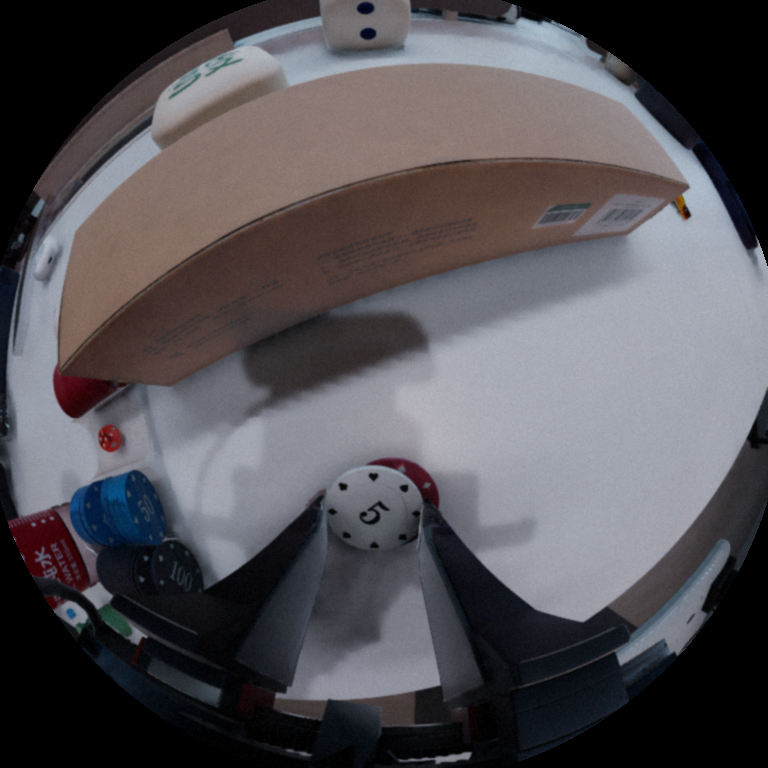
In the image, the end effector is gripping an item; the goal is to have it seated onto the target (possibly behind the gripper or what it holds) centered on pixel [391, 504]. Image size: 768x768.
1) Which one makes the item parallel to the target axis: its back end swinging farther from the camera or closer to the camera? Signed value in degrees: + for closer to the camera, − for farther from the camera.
6.9

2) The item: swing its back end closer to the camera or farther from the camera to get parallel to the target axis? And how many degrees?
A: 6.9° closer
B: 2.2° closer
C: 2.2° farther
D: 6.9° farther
A

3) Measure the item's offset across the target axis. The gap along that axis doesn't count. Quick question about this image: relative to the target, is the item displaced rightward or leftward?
It's displaced leftward.

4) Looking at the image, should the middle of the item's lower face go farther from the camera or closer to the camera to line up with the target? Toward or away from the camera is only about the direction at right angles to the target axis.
Closer
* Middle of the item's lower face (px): [374, 509]
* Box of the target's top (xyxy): [343, 458, 439, 544]
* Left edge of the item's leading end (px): [325, 506]
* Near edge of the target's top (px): [392, 458]
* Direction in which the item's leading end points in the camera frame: [0.03, -0.08, 1.00]
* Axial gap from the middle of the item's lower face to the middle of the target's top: 2.8 mm
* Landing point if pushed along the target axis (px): [374, 506]
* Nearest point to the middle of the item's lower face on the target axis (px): [392, 507]
